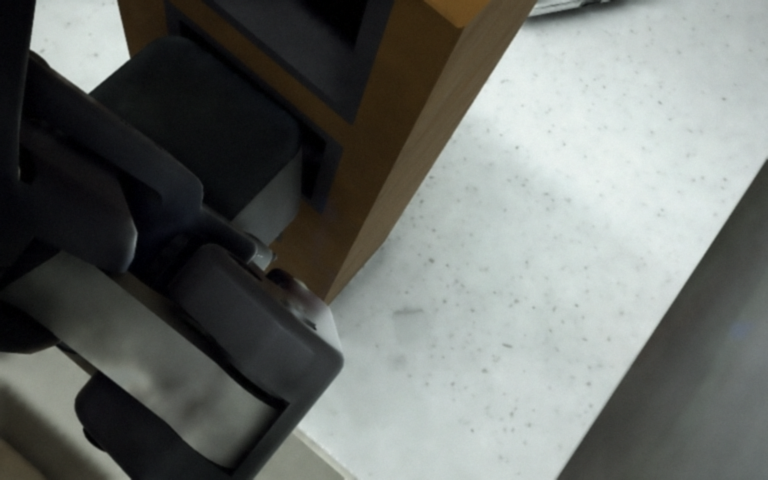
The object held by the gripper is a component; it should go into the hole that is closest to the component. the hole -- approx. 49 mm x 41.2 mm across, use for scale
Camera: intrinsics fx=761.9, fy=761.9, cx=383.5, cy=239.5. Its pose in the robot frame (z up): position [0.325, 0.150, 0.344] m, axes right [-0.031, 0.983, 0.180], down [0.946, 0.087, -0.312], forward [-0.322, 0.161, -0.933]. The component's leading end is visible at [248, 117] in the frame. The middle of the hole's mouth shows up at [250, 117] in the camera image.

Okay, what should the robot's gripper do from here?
Roll the component 5° clockwise, as seen from its rear end. Then guide it straight in.
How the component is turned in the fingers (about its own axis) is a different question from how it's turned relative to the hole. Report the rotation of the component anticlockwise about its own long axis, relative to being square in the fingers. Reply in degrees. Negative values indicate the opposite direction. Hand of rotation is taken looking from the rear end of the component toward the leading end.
1
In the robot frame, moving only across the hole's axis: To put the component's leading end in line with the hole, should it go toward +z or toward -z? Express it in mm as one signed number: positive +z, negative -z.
-0.4
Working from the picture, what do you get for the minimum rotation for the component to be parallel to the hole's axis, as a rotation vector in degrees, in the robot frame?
[0, 0, 0]
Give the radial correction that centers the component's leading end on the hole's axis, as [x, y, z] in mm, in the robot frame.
[0.1, 0.1, -0.4]
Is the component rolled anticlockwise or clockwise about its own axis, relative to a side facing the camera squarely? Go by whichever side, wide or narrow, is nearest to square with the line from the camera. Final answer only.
anticlockwise
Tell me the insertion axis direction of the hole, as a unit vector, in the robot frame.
[-0.80, 0.60, 0.00]
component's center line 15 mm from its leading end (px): [209, 154]
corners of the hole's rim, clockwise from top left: [178, 17], [327, 142], [310, 200], [187, 96]
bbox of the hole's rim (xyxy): [178, 17, 327, 200]
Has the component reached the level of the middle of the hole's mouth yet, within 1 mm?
yes
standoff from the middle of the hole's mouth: 0.8 mm
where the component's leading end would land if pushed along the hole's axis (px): [250, 116]
